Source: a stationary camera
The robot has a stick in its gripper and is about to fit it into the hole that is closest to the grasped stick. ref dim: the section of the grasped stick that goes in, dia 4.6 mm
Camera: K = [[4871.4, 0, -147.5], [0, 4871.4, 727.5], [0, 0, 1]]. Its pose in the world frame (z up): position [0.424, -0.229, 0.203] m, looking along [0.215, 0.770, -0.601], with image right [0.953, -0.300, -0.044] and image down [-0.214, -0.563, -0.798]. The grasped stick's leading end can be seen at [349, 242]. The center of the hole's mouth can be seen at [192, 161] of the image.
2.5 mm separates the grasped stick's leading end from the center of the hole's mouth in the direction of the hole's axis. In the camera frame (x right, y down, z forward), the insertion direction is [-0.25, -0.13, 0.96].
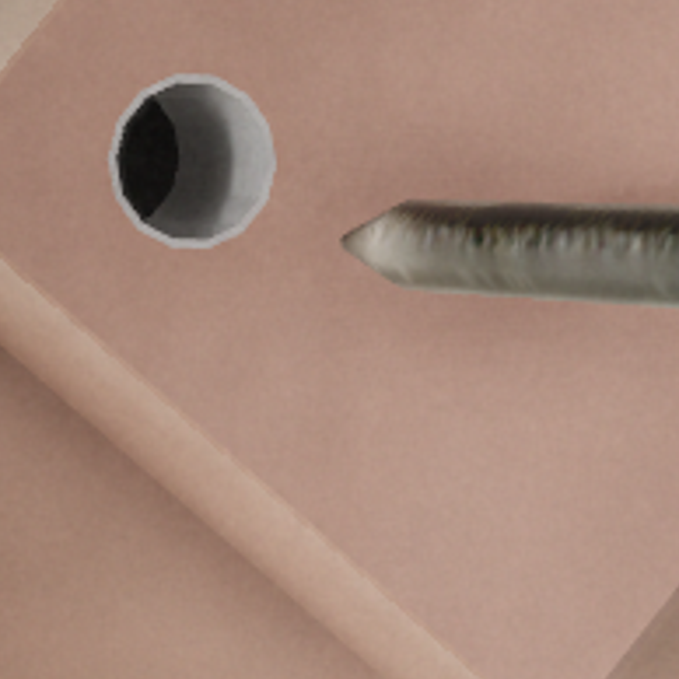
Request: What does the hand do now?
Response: Swing the stick's rear end 2.9 deg to the near side, pivoting on its leading end. Move the stick 0.33 cm toward the top of the picture and 0.79 cm to the near side. Then push it straight in.
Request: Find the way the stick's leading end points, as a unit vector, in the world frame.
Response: [-0.06, 0.88, -0.47]
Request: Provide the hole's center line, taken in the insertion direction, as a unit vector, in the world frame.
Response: [0.00, 0.89, -0.46]
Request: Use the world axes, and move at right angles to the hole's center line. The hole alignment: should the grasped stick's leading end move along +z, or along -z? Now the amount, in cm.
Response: 0.48 cm +z
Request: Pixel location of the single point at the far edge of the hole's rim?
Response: [267, 168]
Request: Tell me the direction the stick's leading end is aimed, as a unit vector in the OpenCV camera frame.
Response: [-0.30, -0.11, 0.95]
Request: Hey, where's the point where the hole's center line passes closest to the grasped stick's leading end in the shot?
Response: [208, 162]
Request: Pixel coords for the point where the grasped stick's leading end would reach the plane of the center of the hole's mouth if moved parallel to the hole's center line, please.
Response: [332, 240]
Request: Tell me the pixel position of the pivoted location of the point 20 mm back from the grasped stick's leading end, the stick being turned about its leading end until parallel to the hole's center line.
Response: [496, 258]
